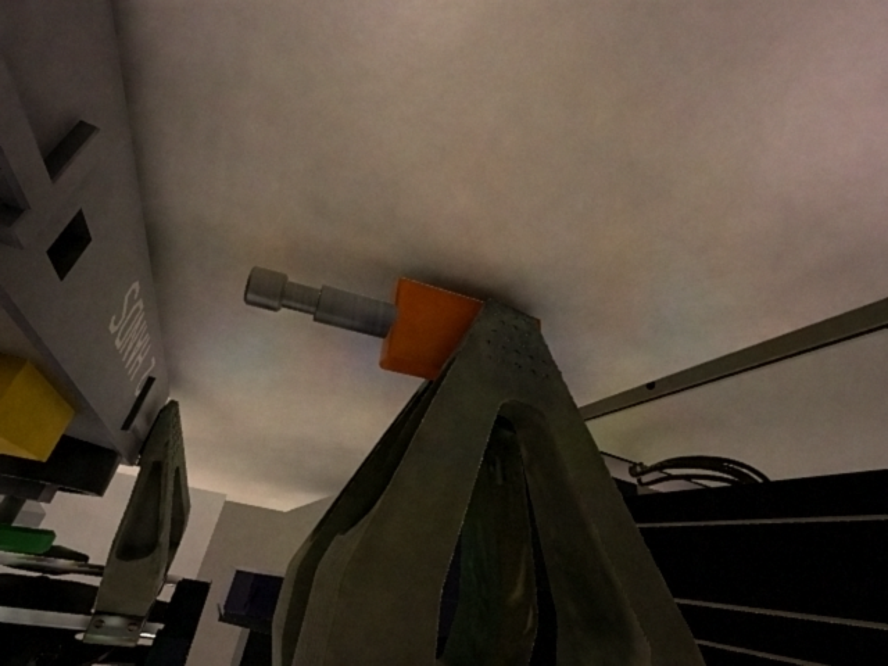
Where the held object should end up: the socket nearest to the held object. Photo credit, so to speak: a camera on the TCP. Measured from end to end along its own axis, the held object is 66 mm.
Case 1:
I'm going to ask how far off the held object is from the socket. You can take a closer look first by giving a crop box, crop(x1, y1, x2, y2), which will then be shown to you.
crop(0, 0, 550, 550)
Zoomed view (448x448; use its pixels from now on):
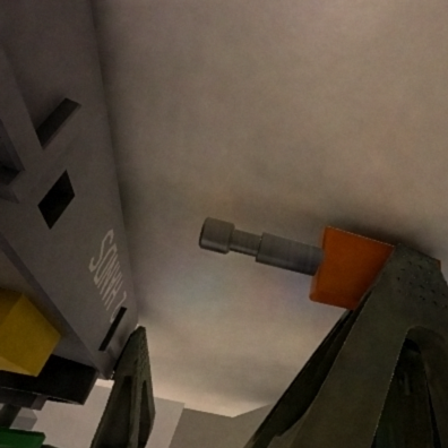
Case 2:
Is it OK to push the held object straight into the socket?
No. Tilt the held object's back end 5° down in the image and 2° away from the camera, pivoting on its leading end. Shift the held object 4.0 mm down in the image and 3.9 mm towards the camera. Then push it straight in.
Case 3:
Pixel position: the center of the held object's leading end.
(202, 231)
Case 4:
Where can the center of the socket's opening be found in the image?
(57, 200)
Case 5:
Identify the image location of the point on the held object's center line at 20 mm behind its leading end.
(285, 253)
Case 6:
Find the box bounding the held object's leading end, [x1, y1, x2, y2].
[197, 215, 207, 247]
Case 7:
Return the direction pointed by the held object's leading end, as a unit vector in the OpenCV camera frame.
[-0.92, -0.24, -0.32]
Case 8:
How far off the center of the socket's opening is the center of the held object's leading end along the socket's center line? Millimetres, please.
26.4 mm
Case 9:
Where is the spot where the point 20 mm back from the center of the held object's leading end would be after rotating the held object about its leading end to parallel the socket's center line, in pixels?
(282, 260)
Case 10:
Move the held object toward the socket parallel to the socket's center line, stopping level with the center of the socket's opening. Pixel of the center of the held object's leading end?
(73, 185)
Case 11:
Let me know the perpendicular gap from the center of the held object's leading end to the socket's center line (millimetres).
5.6
